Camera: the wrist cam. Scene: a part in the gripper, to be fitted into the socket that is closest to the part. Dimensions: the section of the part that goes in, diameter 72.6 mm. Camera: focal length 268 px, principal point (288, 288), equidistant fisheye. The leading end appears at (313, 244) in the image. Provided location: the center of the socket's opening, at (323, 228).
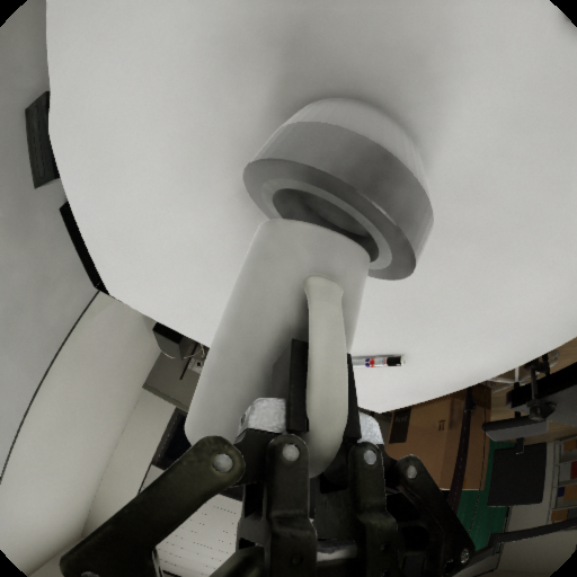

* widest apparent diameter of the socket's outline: 122 px
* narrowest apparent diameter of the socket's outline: 44 px
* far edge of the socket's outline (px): (314, 243)
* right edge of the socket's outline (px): (374, 261)
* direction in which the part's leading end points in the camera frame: [0.30, -0.95, 0.10]
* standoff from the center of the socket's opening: 0.011 m
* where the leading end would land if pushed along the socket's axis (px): (322, 230)
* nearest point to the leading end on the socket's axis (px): (314, 243)
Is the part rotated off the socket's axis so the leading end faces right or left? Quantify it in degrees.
left, 14 degrees
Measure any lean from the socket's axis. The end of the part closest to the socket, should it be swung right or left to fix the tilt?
It should be swung right.
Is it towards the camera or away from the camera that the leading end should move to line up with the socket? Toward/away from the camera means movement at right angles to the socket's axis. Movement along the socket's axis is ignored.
towards
